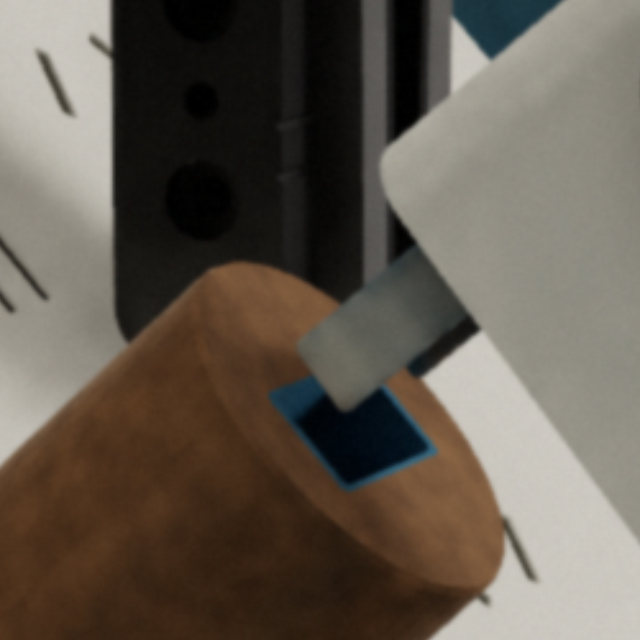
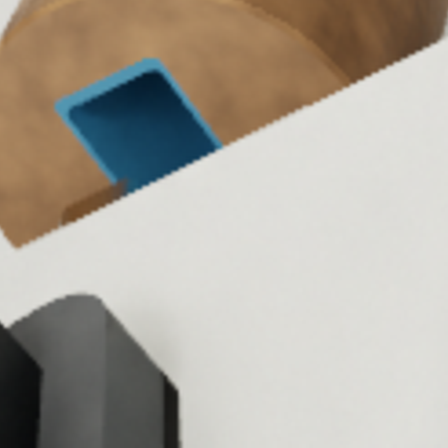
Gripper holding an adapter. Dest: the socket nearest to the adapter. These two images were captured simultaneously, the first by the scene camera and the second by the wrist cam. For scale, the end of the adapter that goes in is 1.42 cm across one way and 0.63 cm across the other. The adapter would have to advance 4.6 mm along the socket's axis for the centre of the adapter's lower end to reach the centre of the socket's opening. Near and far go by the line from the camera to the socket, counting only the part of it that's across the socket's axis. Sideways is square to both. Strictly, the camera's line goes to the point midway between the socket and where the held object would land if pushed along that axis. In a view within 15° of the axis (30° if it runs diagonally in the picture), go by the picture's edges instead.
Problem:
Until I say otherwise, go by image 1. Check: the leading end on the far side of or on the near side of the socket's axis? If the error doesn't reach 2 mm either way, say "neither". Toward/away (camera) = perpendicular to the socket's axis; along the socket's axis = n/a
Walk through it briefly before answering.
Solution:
Image 1: leading end at (356, 363), socket at (353, 423)
Image 2: leading end at (155, 259), socket at (175, 176)
Let g be the gap along the axis, d the offset away from image 1's camera, and s the offset downward in image 1
s ≈ -3.1 mm
In image 1 it looks 3.1 mm out along the axis: 0.92 g + 0.4 d = 3.1
In image 2 it looks 0.9 mm across the axis (right is positive): -0.88 d + 0.48 s = 0.9
Solving: g = 4.5 mm, d = -2.7 mm
Answer: Near side

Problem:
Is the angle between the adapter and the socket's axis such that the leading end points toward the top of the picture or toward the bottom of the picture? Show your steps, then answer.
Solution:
Leading end at (356, 363)
20 mm back along its center line: (551, 203)
If it were straight, that would be at (546, 188)
The difference has a component of 14.7 px toward the bottom of the picture
At about 14.01 px/mm, that's 14.7 / 14.01 = 1.0 mm
Its tail end leans asin(1.0 / 20) = 3° that way, so its leading end points toward the top of the picture
Answer: Up

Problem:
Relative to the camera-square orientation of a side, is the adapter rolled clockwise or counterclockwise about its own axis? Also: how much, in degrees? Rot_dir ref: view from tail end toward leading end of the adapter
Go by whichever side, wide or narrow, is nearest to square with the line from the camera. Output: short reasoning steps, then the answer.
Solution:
Across its leading end, its midline runs from (330, 328) to (381, 397)
Square to the camera, that would run from (328, 329) to (383, 396)
So it's rolled about 7° clockwise
Answer: Clockwise, 7°

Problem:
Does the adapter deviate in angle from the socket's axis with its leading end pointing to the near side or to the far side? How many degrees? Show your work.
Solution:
Leading end at (356, 363)
20 mm back along its center line: (551, 203)
If it were straight, that would be at (546, 188)
The difference has a component of 5.9 px to the near side
At about 5.06 px/mm, that's 5.9 / 5.06 = 1.2 mm
Its tail end leans asin(1.2 / 20) = 3° that way, so its leading end points to the far side
Answer: Far side, 3°

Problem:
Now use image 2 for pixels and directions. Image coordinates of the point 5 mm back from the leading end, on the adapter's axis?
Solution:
(143, 304)

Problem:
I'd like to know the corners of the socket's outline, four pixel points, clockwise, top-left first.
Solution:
(63, 111), (157, 66), (285, 240), (192, 278)

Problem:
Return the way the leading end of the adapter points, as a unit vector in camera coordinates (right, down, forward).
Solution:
[0.14, -0.68, 0.72]

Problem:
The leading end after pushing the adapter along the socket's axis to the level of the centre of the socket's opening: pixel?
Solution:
(170, 221)

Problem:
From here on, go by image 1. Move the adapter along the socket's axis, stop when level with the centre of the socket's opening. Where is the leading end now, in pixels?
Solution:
(314, 402)

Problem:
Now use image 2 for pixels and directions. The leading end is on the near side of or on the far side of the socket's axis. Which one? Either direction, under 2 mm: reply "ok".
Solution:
Far side

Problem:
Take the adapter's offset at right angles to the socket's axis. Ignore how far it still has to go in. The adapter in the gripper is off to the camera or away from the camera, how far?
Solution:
Away from the camera, 4.0 mm.
